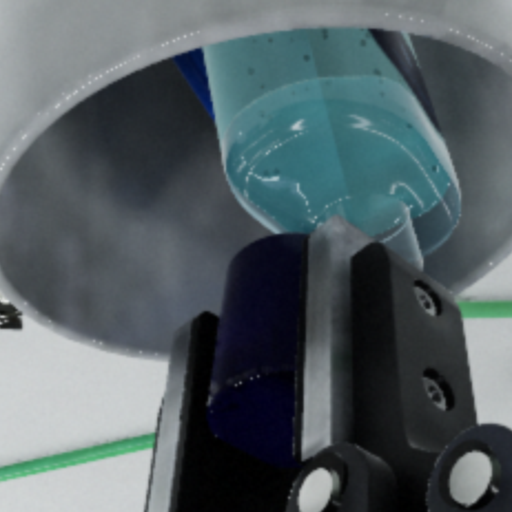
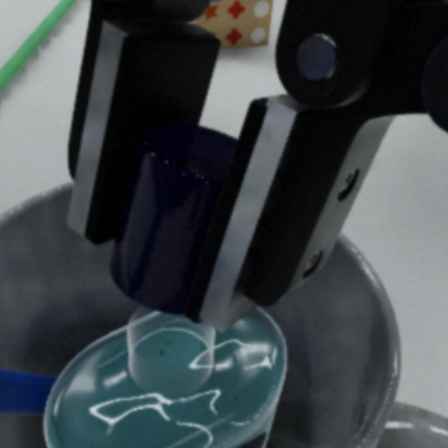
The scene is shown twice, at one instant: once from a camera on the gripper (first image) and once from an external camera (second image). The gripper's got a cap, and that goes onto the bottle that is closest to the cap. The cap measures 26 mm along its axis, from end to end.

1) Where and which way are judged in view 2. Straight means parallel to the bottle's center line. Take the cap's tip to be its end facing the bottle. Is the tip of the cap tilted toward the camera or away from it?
toward
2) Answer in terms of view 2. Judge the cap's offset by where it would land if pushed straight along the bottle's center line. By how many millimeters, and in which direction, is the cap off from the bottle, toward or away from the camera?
12.0 mm away from the camera
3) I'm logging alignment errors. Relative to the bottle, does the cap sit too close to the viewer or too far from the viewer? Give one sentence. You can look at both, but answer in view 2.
It sits too far from the viewer.
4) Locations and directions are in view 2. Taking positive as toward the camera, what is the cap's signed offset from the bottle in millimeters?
-12.0 mm
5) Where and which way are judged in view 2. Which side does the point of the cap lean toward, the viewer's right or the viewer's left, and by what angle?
The viewer's left, 15°
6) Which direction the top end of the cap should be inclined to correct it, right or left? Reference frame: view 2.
It should be inclined to the left.
